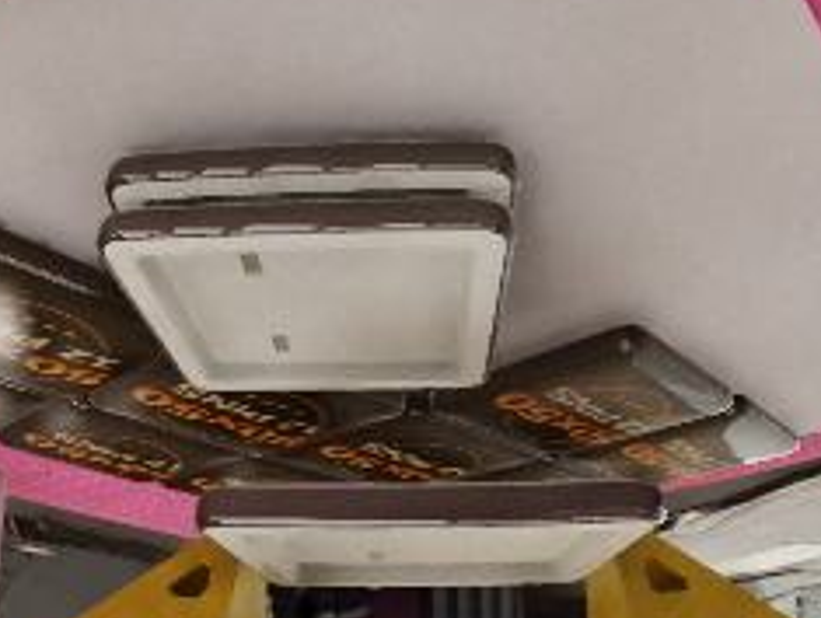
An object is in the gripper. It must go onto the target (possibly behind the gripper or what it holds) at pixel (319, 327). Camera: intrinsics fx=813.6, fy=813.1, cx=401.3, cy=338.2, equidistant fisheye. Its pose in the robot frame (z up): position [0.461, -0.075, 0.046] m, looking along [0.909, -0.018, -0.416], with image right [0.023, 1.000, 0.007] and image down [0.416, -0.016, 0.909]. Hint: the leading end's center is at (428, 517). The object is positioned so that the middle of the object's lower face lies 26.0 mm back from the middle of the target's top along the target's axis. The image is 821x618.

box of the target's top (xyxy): [82, 226, 522, 393]
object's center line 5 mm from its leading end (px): (428, 554)
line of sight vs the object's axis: 78.2°
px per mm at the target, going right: 7.2
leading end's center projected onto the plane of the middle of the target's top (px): (424, 337)
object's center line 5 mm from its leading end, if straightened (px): (428, 554)
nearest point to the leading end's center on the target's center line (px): (313, 511)
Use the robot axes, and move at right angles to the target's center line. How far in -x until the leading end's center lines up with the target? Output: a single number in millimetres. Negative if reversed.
4
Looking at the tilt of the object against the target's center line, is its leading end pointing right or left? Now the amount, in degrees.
right, 0.1°
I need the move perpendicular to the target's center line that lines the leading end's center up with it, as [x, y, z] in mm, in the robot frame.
[-3.6, -14.7, 0.0]
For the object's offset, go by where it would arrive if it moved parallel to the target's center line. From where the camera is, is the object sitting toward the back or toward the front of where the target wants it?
back
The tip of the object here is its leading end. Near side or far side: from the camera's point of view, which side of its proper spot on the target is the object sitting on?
Far side
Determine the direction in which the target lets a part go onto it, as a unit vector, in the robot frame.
[0.00, 0.00, -1.00]
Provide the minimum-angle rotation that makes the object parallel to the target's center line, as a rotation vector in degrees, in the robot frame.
[0, 0, 0]
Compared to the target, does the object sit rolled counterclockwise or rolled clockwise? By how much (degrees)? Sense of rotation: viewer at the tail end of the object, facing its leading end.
0.0°
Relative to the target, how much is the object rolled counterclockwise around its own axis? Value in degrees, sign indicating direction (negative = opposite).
0.0
